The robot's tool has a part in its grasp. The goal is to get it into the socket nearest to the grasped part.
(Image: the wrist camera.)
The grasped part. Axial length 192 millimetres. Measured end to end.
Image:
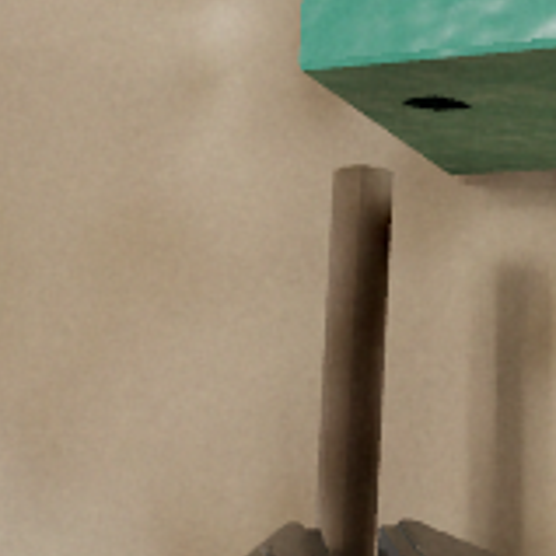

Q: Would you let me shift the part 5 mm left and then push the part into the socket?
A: Not yet. That move goes the wrong way. Shift the part 5 mm right. Then guide it straight in.

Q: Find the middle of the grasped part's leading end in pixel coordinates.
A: (365, 169)

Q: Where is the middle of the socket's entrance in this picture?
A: (433, 103)

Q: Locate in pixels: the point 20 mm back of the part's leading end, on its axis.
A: (351, 423)

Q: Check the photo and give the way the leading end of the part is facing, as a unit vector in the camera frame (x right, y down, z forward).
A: [0.05, -0.99, 0.10]

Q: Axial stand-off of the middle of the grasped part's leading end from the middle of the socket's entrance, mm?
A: 6 mm

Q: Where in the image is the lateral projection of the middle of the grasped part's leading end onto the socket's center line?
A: (429, 172)
